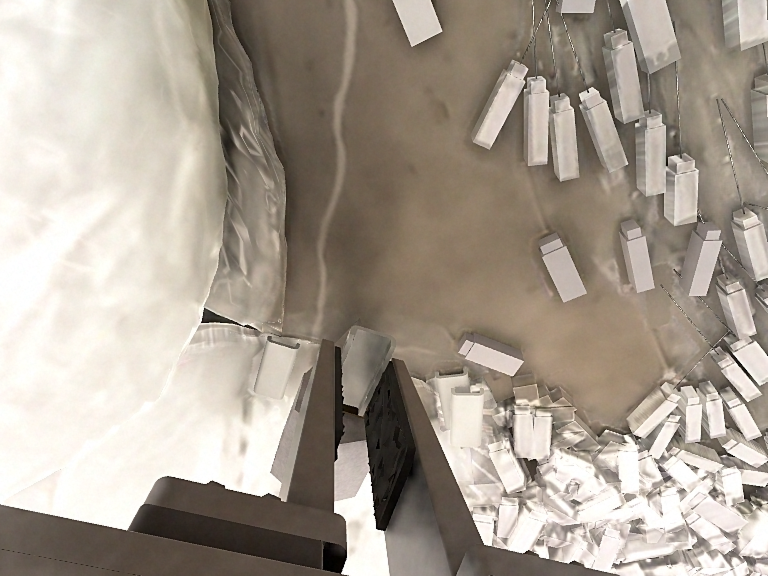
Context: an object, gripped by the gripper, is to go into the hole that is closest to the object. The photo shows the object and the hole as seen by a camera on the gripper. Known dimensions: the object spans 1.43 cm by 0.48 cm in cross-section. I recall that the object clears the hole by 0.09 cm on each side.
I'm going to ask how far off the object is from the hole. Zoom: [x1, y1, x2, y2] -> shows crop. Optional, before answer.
[280, 310, 430, 460]
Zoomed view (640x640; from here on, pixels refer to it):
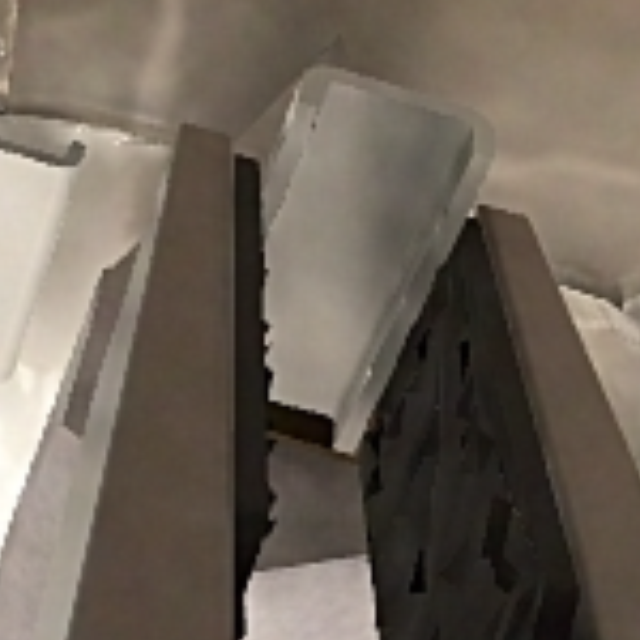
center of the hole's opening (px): [273, 400]
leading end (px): [267, 407]
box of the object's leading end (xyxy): [176, 368, 355, 452]
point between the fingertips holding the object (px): [311, 316]
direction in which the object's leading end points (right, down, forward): [-0.33, 0.78, 0.53]
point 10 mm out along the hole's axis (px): [312, 311]
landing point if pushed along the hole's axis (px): [256, 432]
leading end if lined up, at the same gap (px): [284, 375]
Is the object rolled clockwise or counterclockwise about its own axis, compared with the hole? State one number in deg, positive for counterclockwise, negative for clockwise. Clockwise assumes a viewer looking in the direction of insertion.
2.6
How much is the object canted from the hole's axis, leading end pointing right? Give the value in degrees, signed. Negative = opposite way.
0.0
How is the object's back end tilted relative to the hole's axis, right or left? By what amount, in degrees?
0.0°
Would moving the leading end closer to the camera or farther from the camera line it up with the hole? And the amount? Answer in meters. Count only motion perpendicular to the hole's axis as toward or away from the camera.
0.0040 m farther
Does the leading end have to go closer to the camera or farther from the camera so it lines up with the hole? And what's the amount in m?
0.0040 m farther
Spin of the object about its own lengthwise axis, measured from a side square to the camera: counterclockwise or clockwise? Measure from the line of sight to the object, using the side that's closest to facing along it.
counterclockwise
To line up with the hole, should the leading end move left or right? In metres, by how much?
0.0002 m right
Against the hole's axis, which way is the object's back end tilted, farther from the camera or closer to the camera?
closer
